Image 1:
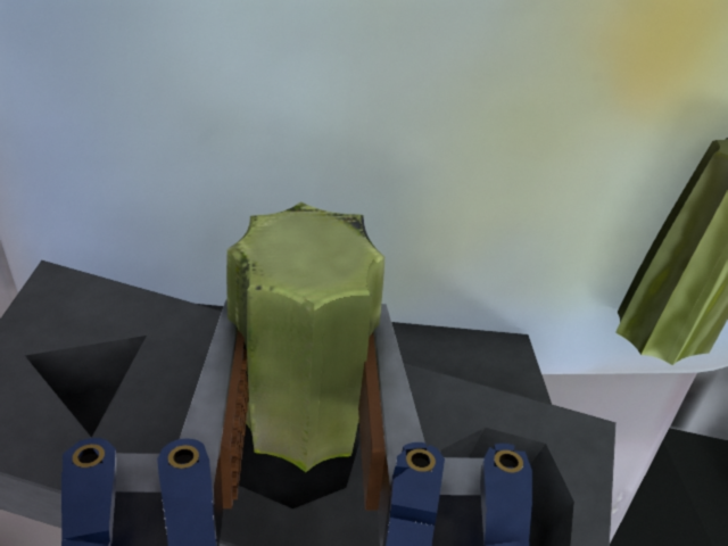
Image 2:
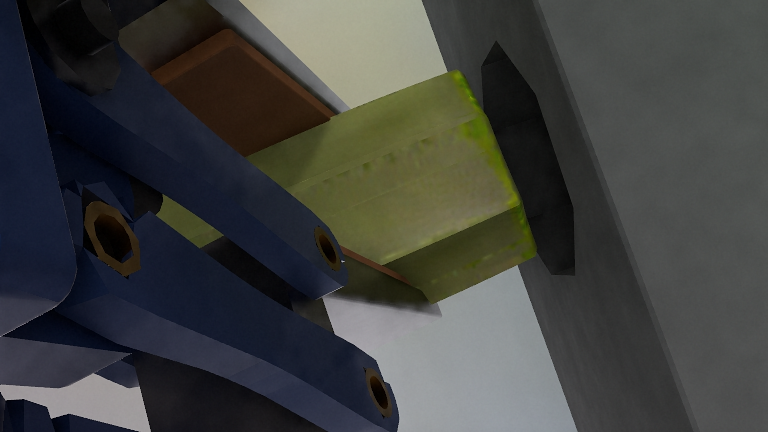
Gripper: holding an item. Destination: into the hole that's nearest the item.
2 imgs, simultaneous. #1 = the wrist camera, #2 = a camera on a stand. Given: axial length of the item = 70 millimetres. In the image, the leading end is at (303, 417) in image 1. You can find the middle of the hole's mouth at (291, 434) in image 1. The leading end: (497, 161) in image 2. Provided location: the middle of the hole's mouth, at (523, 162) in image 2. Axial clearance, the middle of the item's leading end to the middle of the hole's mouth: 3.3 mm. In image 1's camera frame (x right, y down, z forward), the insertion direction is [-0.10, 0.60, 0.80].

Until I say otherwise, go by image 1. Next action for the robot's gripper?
Tilt the item's tail end 9.4° toward the camera, pivoting on its leading end. Move the item 3 mm left and 4 mm toward the camera. Then guide it straight in.
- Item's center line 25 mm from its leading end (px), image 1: (306, 366)
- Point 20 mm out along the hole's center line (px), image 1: (293, 405)
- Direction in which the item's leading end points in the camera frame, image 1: [-0.08, 0.72, 0.69]
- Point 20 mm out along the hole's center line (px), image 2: (421, 196)
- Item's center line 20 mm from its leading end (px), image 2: (401, 202)
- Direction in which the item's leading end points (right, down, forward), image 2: [0.92, -0.39, -0.07]
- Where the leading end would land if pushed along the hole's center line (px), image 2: (513, 156)
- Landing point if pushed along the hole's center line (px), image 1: (303, 421)
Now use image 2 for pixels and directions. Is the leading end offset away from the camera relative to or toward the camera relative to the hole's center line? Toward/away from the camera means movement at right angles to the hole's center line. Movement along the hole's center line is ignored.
Away
